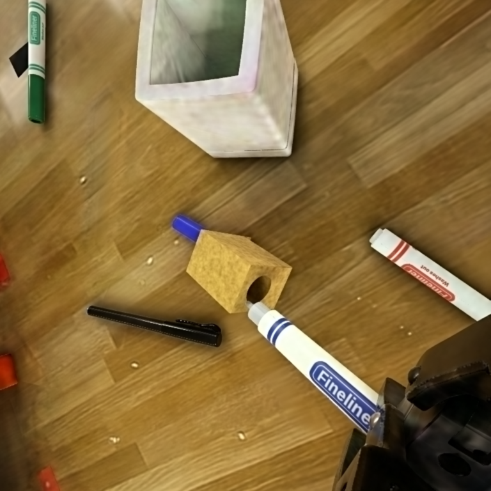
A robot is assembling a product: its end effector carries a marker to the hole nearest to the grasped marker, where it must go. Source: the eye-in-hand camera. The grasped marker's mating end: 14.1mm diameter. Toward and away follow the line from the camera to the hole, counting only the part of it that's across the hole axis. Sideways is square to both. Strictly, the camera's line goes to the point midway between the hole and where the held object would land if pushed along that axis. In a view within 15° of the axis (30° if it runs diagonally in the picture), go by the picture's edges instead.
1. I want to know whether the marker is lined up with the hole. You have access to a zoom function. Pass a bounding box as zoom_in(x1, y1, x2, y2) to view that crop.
zoom_in(190, 240, 320, 370)
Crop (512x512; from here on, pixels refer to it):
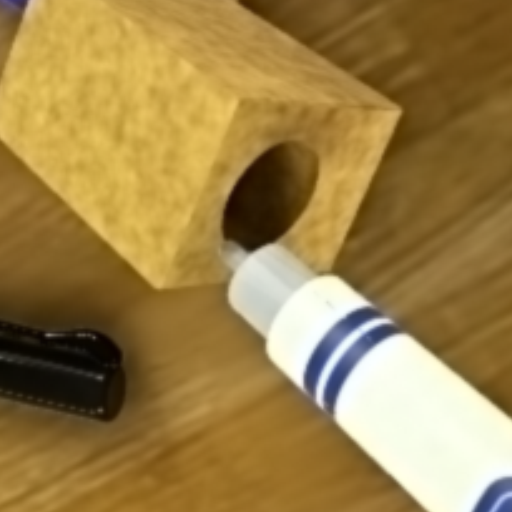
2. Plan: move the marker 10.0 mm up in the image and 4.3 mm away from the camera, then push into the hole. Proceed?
Yes. It's already straight, so go ahead.
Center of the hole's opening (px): [272, 196]
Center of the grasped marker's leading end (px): [222, 245]
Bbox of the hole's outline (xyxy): [221, 139, 319, 252]
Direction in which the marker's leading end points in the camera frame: [-0.62, -0.42, 0.66]
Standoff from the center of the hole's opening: 1.5 mm
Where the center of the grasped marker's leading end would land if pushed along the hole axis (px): [216, 239]
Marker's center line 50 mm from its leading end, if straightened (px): [498, 484]
